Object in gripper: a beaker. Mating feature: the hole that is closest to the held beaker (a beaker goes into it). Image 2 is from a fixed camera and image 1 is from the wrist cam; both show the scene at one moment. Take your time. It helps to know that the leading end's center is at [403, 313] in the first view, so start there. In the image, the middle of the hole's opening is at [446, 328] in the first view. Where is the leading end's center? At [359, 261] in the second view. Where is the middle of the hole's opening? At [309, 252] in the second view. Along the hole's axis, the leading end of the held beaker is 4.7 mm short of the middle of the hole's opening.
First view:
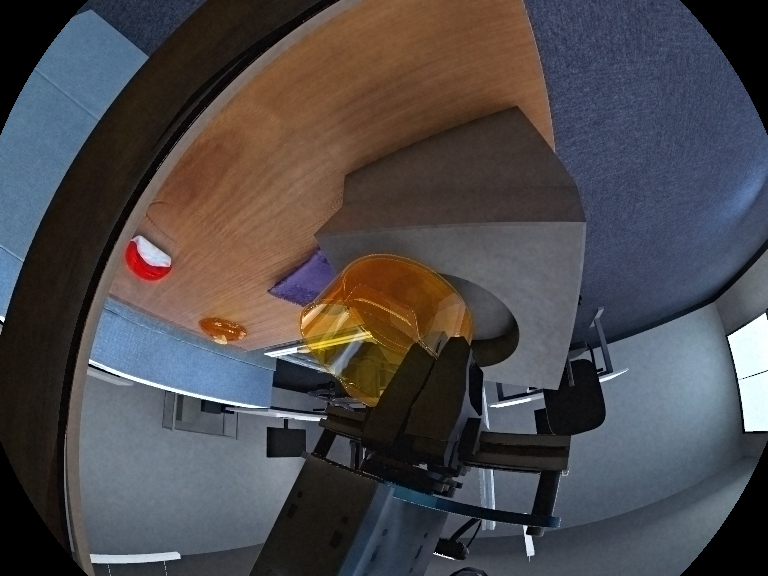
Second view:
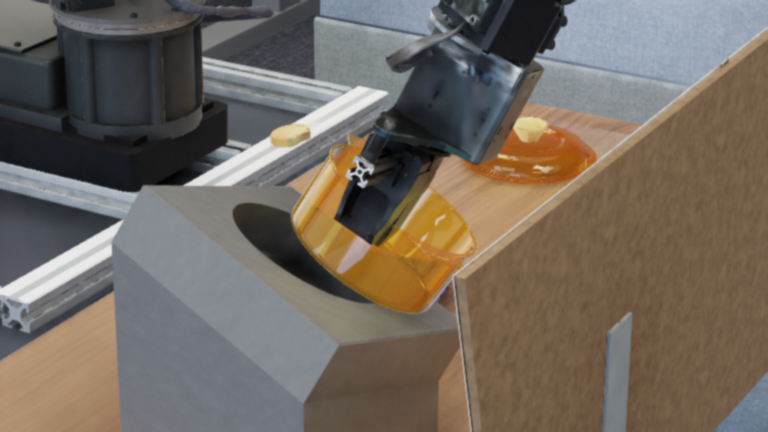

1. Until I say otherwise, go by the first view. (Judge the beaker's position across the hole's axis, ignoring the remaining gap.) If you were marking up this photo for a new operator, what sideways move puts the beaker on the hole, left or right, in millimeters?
Right, 25.7 mm
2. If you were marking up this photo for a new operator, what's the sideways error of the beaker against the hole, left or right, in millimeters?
Left, 25.7 mm
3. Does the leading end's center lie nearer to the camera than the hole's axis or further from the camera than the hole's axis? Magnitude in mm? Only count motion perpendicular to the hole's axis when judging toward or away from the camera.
Nearer, 2.8 mm
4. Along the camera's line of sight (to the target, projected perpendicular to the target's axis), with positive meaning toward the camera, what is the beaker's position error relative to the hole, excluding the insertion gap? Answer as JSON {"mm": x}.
{"mm": 2.8}
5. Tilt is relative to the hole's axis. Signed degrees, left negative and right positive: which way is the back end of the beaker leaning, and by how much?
-2°
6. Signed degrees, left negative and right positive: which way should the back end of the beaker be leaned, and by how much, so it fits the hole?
+2°
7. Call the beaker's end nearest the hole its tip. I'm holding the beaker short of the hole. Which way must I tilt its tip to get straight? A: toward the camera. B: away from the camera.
A
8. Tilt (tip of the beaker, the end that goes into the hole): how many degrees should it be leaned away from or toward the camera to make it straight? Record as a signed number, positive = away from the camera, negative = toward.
-4°
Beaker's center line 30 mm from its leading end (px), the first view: [378, 354]
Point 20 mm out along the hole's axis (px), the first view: [435, 357]
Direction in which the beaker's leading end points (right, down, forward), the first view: [0.45, -0.62, 0.64]
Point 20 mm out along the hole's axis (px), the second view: [330, 217]
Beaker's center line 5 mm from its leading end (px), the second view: [365, 253]
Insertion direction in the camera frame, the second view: [-0.50, 0.82, 0.28]
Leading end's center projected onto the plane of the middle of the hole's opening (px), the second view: [354, 269]
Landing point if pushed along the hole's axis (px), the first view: [406, 307]
